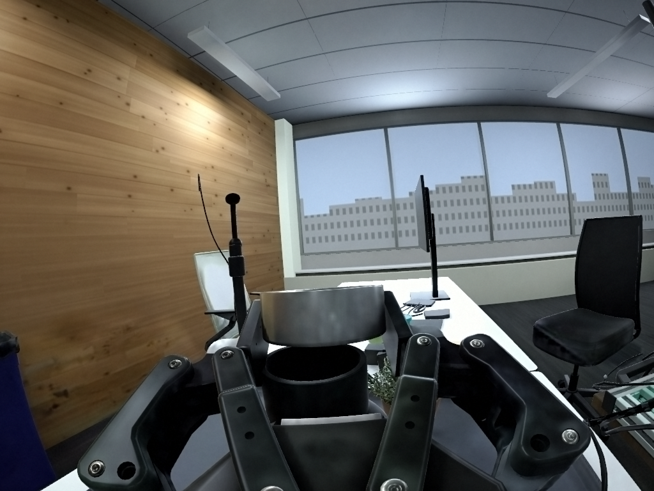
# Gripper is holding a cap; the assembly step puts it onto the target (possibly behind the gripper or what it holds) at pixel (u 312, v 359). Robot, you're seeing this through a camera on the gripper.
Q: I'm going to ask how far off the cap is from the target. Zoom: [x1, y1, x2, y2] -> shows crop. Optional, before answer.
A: [180, 200, 450, 470]
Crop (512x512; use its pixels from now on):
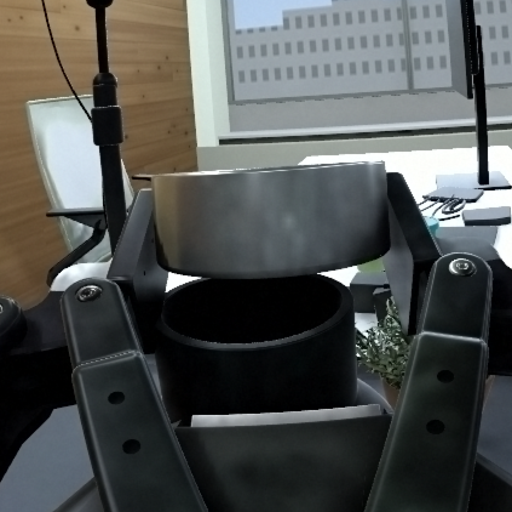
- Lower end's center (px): (274, 258)
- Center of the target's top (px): (250, 302)
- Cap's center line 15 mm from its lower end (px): (270, 197)
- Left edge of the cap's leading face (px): (159, 264)
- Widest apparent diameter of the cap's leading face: 233 px
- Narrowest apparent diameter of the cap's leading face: 35 px
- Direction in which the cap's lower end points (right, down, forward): [0.07, 0.99, -0.15]
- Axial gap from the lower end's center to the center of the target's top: 0.9 cm
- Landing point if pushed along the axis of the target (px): (277, 291)
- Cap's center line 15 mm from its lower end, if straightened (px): (269, 198)
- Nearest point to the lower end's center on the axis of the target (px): (247, 268)
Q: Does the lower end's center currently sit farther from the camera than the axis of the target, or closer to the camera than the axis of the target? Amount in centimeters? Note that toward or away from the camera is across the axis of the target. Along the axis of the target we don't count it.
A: 0.6 cm farther
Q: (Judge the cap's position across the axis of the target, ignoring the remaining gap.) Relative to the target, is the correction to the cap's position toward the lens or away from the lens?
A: Toward the lens
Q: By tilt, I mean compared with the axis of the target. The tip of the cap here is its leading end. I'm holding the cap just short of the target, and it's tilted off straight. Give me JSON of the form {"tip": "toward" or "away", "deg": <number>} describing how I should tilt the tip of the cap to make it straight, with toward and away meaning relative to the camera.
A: {"tip": "away", "deg": 10}
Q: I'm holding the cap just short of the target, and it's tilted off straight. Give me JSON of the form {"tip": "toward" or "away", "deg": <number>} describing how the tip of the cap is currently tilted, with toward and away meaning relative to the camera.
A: {"tip": "toward", "deg": 10}
